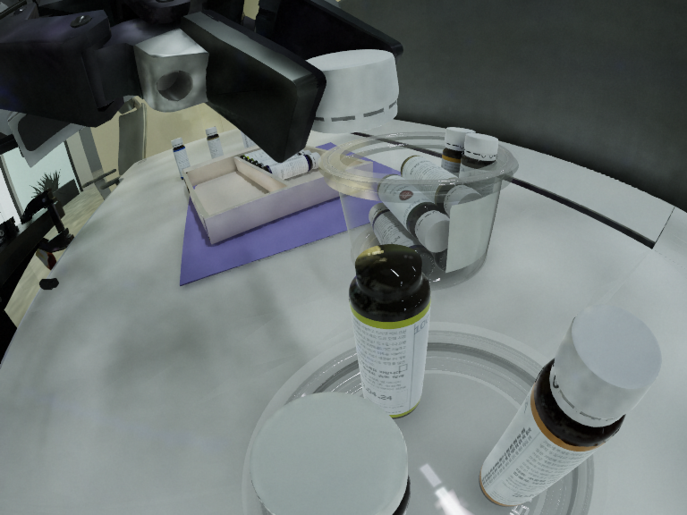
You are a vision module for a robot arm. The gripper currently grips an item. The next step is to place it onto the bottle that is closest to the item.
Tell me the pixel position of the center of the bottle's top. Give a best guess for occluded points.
(388, 261)

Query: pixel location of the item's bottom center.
(351, 115)

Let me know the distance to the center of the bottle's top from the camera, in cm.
8.4 cm

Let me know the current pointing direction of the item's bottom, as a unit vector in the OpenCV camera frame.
[0.15, 0.68, 0.72]

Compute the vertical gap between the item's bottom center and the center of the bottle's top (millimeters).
38.7 mm

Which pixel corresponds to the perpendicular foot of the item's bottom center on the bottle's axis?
(377, 114)

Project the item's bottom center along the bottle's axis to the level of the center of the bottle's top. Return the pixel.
(367, 258)

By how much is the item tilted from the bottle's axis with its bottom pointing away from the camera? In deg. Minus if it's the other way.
13.4

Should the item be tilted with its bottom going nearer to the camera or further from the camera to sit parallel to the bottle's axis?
Nearer

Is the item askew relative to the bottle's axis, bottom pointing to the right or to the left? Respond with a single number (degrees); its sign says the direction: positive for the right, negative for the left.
1.1

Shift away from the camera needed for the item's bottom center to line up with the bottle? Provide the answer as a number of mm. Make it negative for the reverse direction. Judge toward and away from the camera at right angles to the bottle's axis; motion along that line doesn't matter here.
-2.0

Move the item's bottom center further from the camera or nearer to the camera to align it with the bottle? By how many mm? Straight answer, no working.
Nearer, 2.0 mm
